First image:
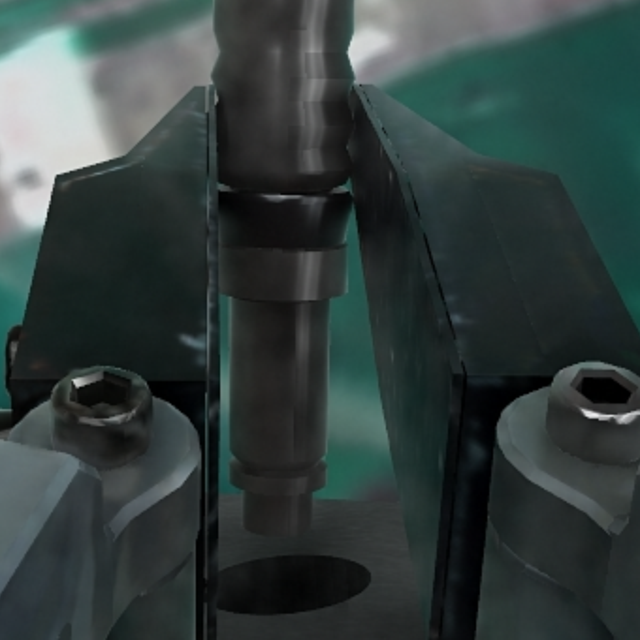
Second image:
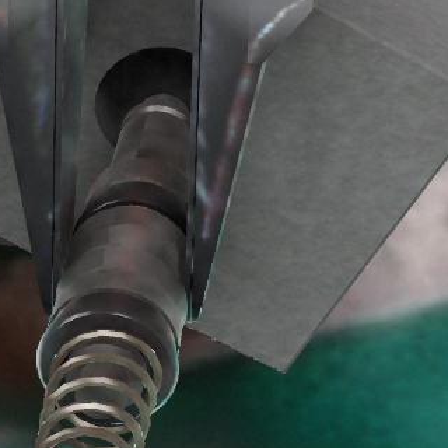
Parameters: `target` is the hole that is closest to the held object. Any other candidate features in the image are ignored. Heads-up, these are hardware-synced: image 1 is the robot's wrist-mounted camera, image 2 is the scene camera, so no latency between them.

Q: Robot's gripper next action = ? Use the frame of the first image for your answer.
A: Tilt the held object's back end 7° left and 2° to the far side, pivoting on its leading end. Move the held object 1.7 mm to the far side. Then push it straight in.
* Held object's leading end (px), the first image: [277, 525]
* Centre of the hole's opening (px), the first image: [284, 583]
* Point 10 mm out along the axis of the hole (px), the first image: [273, 481]
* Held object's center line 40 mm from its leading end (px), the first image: [282, 114]
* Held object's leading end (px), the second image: [163, 118]
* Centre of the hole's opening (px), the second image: [161, 106]
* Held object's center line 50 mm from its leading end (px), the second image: [114, 336]
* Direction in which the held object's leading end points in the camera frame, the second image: [0.04, -0.46, 0.89]
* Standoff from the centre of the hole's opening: 6.2 mm
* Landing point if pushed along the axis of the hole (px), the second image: [163, 94]
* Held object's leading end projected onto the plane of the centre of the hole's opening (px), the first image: [283, 589]
